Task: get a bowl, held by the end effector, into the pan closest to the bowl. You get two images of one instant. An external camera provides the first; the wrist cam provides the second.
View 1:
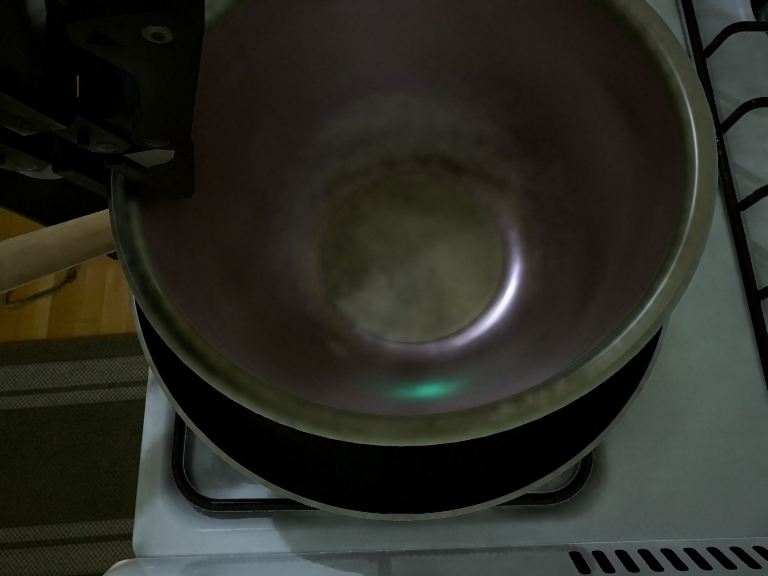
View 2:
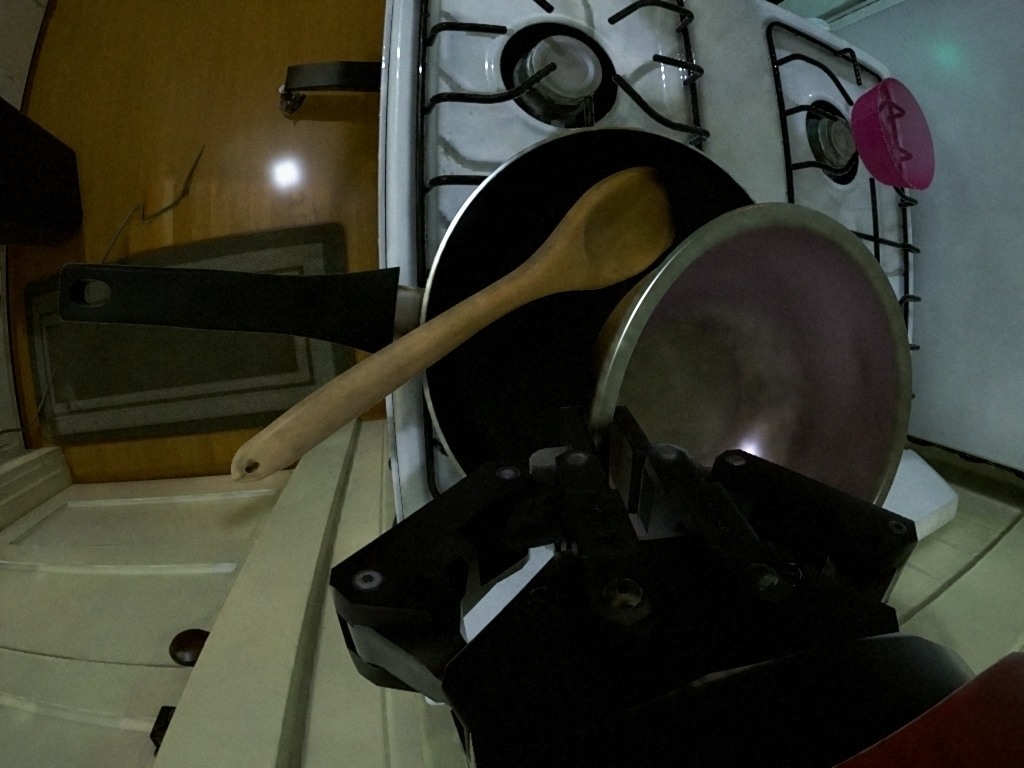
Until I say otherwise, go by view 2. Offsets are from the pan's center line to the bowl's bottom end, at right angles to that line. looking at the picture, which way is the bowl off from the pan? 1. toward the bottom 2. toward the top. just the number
1
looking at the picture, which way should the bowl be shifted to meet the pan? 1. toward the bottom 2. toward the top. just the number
2
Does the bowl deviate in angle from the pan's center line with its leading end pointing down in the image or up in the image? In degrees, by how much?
0°
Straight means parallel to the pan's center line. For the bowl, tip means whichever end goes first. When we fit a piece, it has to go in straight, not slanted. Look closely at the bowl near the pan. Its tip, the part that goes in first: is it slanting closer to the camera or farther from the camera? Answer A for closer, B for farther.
B
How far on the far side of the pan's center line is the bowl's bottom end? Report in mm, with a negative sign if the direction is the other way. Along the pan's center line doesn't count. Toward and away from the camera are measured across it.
9.7
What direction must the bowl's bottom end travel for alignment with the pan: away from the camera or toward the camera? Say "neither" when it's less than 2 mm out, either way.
toward
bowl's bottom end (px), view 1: (411,255)
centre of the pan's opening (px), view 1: (400,233)
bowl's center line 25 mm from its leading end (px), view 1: (409,230)
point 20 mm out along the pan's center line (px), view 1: (400,215)
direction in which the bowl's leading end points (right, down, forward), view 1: [0.07, 0.34, 0.94]
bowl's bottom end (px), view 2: (682,395)
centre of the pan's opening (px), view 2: (647,343)
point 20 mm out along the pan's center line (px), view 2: (665,346)
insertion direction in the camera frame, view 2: [-0.25, -0.16, 0.96]
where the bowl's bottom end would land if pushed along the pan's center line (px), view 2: (651,385)
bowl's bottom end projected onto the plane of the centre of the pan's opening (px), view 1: (409,282)
